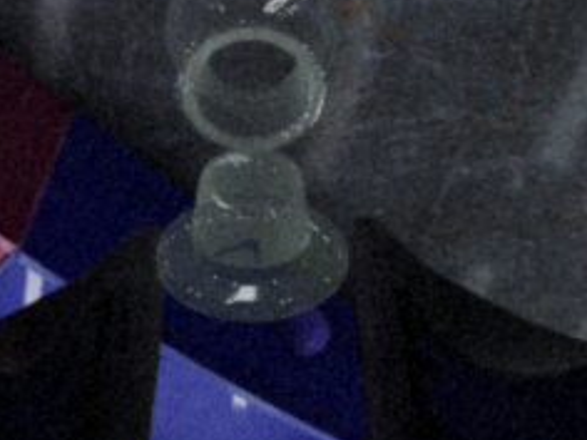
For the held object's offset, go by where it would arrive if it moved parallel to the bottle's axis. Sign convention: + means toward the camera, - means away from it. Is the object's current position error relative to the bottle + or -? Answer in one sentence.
The error is -.
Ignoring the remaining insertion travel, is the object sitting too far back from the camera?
Yes.
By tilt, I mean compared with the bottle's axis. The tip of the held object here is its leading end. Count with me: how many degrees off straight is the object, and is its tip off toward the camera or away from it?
9.5 degrees, toward the camera.
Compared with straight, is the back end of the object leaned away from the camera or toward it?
Away from the camera
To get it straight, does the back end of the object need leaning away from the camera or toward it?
Toward the camera
